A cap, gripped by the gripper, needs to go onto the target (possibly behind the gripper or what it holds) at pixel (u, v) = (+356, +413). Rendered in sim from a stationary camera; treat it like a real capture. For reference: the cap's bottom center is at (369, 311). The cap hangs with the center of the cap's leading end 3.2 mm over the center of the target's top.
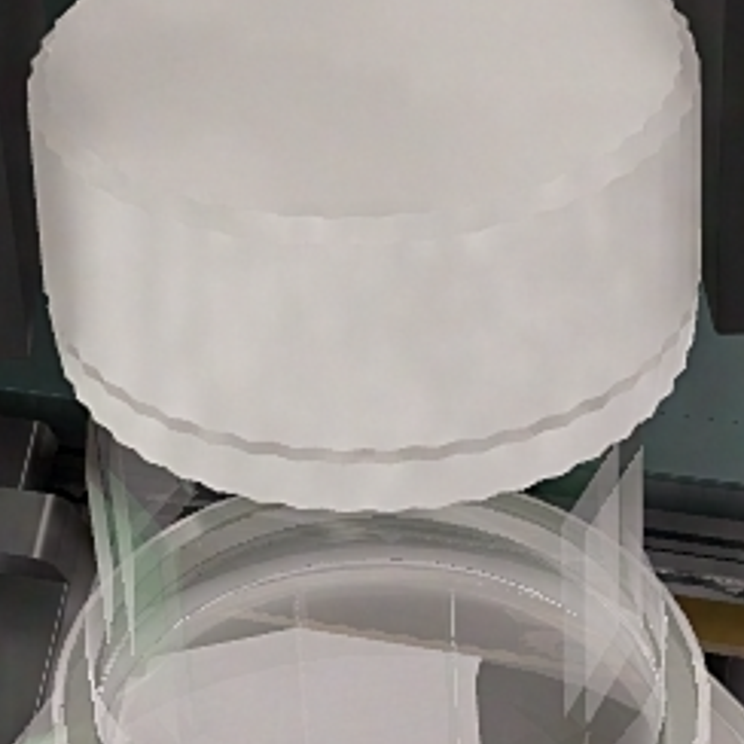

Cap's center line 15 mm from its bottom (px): (359, 98)
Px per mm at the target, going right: 16.9
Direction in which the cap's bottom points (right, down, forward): [0.11, 0.87, 0.48]
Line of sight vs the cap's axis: 55 degrees
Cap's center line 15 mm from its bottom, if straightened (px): (357, 102)
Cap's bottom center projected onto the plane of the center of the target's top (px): (372, 353)

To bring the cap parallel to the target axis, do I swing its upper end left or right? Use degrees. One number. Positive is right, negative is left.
-1

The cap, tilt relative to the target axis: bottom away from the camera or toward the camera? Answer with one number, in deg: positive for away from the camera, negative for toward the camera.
-2

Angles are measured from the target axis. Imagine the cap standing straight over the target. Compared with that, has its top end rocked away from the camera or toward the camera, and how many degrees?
Away from the camera, 2 degrees.

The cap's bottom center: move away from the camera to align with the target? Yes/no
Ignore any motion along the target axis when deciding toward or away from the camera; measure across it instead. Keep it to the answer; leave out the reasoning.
No

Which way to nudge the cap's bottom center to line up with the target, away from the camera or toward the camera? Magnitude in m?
Toward, 0.0057 m
